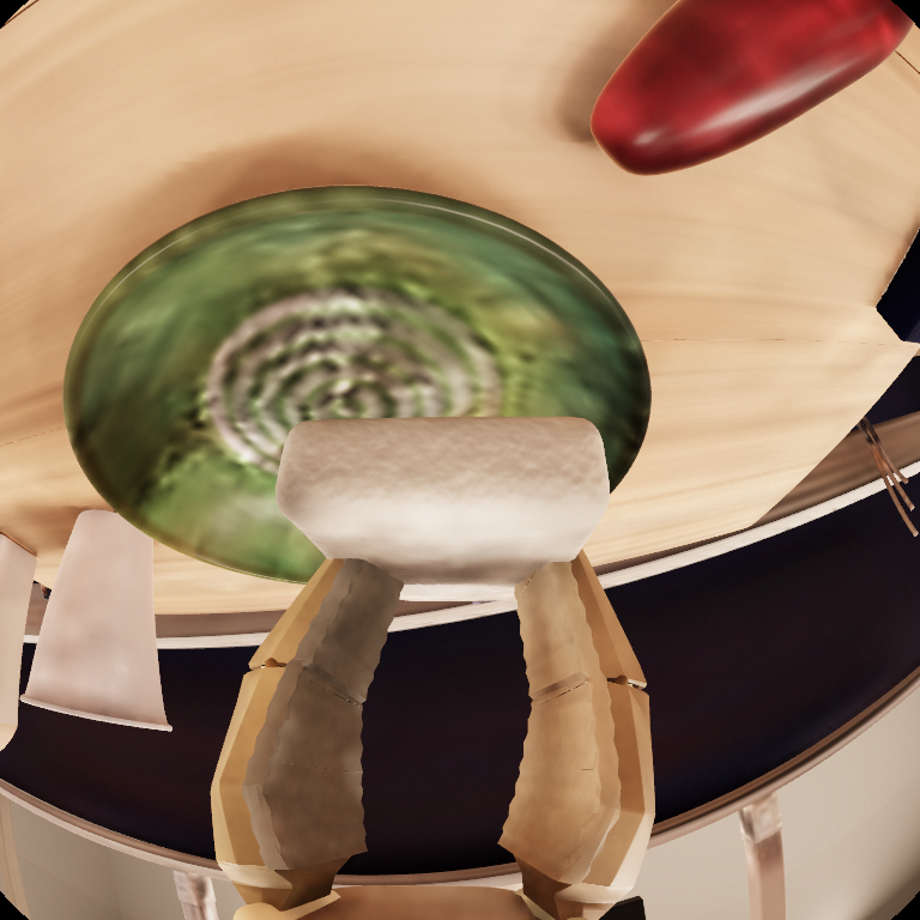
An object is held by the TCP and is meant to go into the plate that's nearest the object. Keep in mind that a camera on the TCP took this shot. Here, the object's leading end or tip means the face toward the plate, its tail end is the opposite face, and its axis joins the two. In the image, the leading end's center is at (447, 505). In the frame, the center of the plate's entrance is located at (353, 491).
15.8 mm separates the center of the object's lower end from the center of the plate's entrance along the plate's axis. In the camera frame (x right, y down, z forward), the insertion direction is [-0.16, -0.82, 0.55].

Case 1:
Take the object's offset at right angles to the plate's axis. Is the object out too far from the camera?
No
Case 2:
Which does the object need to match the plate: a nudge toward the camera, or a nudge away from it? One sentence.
It needs a nudge away from the camera.
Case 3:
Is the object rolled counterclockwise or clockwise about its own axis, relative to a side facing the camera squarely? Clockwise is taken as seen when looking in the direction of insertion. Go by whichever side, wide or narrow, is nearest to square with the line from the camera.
counterclockwise
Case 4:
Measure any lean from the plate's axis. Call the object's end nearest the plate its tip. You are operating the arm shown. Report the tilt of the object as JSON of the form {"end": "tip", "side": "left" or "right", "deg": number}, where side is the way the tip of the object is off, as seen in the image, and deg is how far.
{"end": "tip", "side": "right", "deg": 8}
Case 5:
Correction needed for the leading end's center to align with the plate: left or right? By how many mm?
30 mm left
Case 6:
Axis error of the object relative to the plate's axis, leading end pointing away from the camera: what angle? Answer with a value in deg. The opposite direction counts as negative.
-8
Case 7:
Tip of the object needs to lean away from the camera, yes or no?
Yes
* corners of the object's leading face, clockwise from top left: (280, 415), (604, 409), (534, 548), (375, 550)
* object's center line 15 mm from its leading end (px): (447, 553)
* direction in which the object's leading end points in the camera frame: [0.00, -0.89, 0.45]
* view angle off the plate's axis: 59°
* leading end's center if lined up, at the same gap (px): (355, 533)
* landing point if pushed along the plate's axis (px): (440, 462)
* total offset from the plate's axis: 32 mm
